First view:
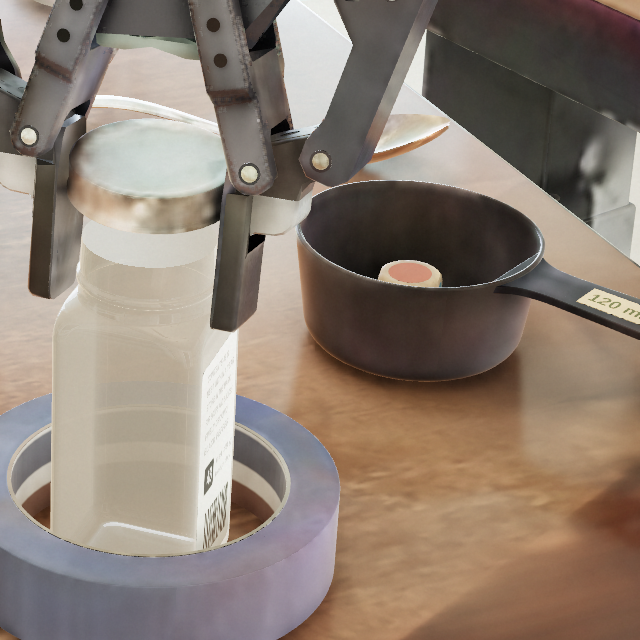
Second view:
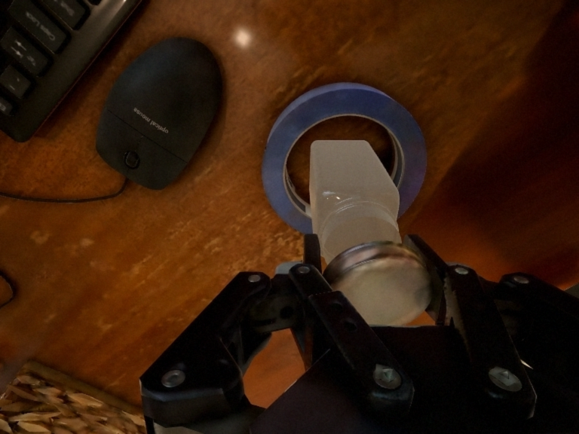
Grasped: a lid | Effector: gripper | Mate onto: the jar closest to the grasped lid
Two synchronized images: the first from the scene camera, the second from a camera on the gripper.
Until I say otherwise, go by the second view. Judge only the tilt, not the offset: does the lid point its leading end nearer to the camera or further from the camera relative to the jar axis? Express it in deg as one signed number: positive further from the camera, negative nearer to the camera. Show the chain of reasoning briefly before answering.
Leading end at (372, 280)
10 mm back along its center line: (378, 298)
If it were straight, that would be at (377, 297)
The difference has a component of 1.2 px further from the camera
At about 1.79 px/mm, that's 1.2 / 1.79 = 0.7 mm
Its rear end leans asin(0.7 / 10) = 4° that way, so its leading end points nearer to the camera
So: -4
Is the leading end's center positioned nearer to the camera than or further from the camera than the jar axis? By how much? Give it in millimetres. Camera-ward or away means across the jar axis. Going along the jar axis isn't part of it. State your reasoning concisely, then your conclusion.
The second view: leading end at (372, 280), jar at (362, 250)
The first view: leading end at (152, 192), jar at (149, 236)
Let g be the gap along the axis, d the offset away from the second view's camera, and s the offset to the right in the second view
s ≈ 0.5 mm
In the second view it looks 13.8 mm out along the axis: 0.61 g + 0.79 d = 13.8
In the first view it looks 11.5 mm out along the axis: 0.89 g - 0.45 d = 11.5
Solving: g = 15.6 mm, d = 5.4 mm
So: further, 5.4 mm
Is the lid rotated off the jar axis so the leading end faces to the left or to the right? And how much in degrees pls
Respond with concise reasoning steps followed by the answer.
Leading end at (372, 280)
10 mm back along its center line: (378, 298)
If it were straight, that would be at (377, 297)
The difference has a component of 0.3 px to the right
At about 2.51 px/mm, that's 0.3 / 2.51 = 0.1 mm
Its rear end leans asin(0.1 / 10) = 1° that way, so its leading end points to the left
So: left, 1°
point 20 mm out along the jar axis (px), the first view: (151, 168)
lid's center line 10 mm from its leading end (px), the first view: (154, 159)
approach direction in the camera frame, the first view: [-0.06, 0.88, 0.48]
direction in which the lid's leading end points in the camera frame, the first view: [-0.07, 0.84, 0.53]
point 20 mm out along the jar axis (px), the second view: (370, 279)
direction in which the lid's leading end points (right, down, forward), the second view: [-0.01, -0.56, 0.83]
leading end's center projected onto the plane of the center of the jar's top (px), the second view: (366, 258)
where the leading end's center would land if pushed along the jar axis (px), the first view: (151, 245)
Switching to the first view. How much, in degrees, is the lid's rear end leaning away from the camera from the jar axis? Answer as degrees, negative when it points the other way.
-4
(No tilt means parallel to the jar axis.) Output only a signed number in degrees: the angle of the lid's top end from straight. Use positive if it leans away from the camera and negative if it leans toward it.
-4
